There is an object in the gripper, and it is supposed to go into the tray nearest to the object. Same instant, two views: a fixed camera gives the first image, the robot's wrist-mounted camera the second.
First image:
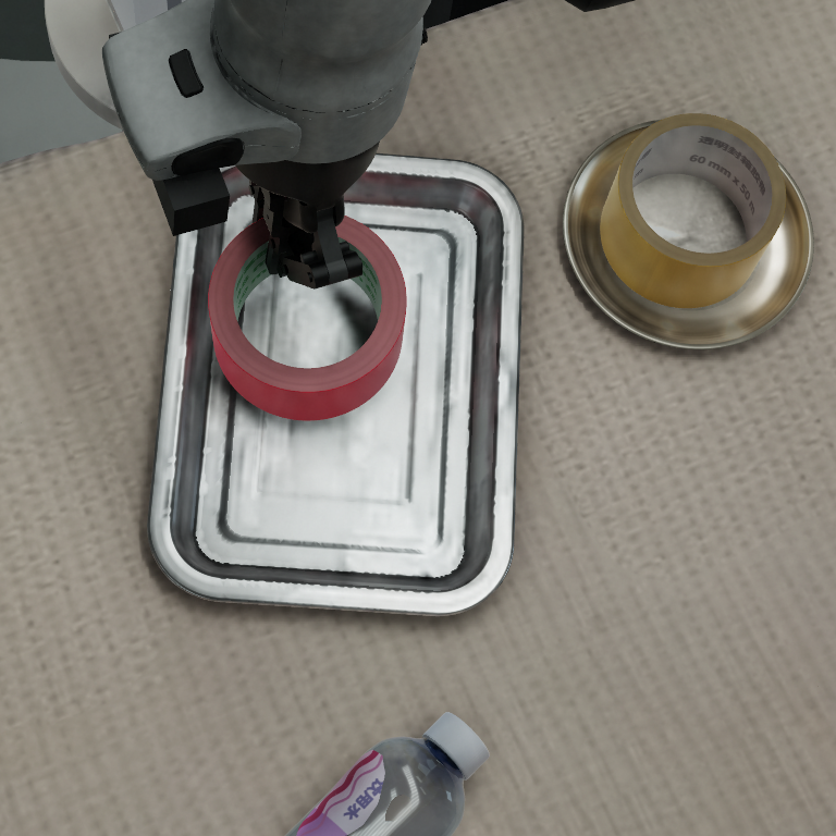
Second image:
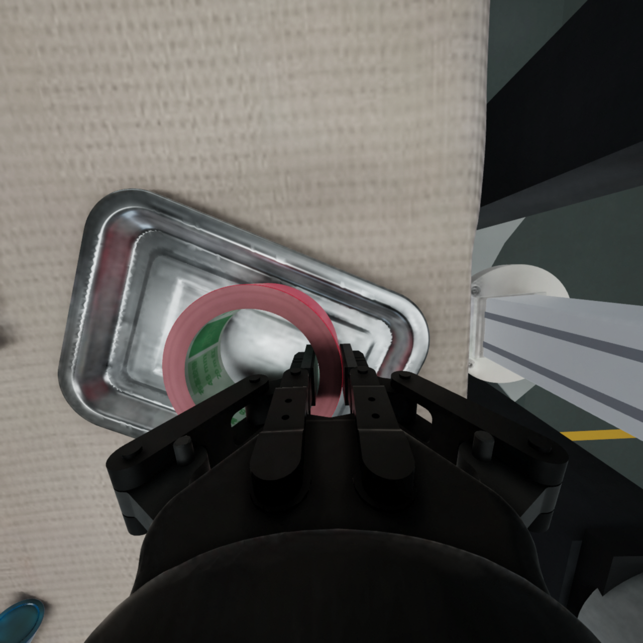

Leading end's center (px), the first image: (308, 331)
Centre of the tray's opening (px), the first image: (342, 369)
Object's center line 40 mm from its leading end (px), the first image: (307, 302)
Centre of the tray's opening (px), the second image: (239, 364)
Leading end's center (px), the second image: (270, 351)
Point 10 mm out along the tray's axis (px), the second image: (234, 369)
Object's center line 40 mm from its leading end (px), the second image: (255, 372)
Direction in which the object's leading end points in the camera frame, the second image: [0.02, -0.17, 0.99]
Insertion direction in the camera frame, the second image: [0.01, -0.20, 0.98]
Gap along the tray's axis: 2.6 mm
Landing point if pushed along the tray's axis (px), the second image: (271, 350)
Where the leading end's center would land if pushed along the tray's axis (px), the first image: (307, 332)
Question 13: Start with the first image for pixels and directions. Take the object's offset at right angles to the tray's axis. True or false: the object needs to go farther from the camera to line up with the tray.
False
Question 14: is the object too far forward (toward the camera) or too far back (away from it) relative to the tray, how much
too far back, 18.8 mm
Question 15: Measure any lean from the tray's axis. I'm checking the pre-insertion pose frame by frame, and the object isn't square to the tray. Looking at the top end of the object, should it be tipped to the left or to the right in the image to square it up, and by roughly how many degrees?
To the right, about 2°
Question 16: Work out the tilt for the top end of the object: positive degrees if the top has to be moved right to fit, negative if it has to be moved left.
+2°
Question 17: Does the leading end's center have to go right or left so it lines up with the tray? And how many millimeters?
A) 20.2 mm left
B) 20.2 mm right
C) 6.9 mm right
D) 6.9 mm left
B
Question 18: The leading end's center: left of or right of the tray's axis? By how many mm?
Left, 20.2 mm
